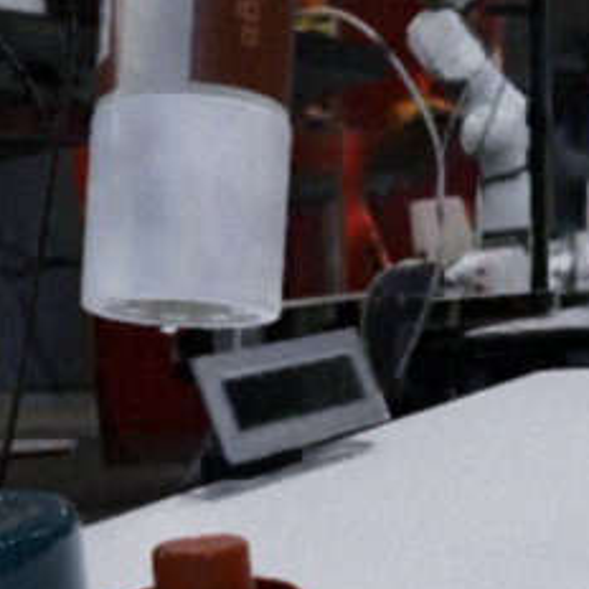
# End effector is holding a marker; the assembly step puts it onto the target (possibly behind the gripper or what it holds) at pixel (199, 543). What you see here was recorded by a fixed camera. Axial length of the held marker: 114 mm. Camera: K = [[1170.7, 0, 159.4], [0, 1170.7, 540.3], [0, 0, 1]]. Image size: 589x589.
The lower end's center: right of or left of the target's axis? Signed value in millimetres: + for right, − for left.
0
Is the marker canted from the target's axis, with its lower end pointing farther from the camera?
no
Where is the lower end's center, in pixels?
(180, 313)
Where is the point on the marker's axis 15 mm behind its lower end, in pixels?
(190, 143)
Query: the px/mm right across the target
10.8
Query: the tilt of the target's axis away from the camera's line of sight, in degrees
78
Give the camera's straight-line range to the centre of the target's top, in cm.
10.9 cm
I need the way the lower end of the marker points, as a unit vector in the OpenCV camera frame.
[-0.06, 1.00, 0.04]
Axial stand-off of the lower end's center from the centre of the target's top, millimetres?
21 mm
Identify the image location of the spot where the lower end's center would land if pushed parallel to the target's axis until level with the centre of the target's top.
(203, 542)
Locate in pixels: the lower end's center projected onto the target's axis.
(175, 314)
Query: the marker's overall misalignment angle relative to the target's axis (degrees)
13
